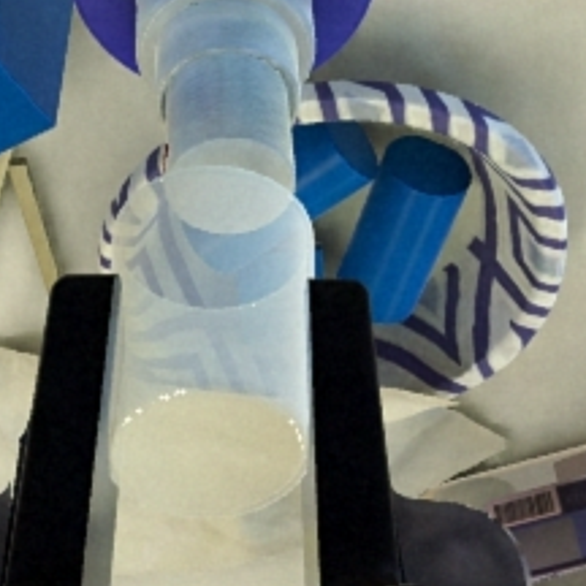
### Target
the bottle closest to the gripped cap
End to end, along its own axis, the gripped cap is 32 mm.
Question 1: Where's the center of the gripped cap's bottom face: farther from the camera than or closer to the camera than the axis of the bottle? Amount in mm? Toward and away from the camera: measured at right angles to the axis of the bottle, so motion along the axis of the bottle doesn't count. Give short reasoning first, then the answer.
Leading end at (213, 241), bottle at (230, 189)
Gap along the axis ≈ 11.1 mm
Pushed straight on, it lands at (213, 180)
Its miss has a component of 8.9 px closer to the camera
Scale that way ≈ 5.72 px/mm
Offset = 8.9 / 5.72 = 1.6 mm
So: 1.6 mm closer
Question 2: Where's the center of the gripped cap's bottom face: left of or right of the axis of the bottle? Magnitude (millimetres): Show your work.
Leading end at (213, 241), bottle at (230, 189)
Gap along the axis ≈ 11.1 mm
Pushed straight on, it lands at (213, 180)
Its miss has a component of 16.7 px left
Scale that way ≈ 7.71 px/mm
Offset = 16.7 / 7.71 = 2.2 mm
So: 2.2 mm left
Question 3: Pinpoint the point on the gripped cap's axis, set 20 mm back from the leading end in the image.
(210, 369)
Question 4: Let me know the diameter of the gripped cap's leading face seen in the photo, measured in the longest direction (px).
201
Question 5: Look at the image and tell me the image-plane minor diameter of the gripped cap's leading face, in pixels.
147
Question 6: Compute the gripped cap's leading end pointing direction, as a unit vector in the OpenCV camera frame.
[-0.04, -0.57, 0.82]
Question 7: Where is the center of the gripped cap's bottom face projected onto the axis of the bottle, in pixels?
(231, 250)
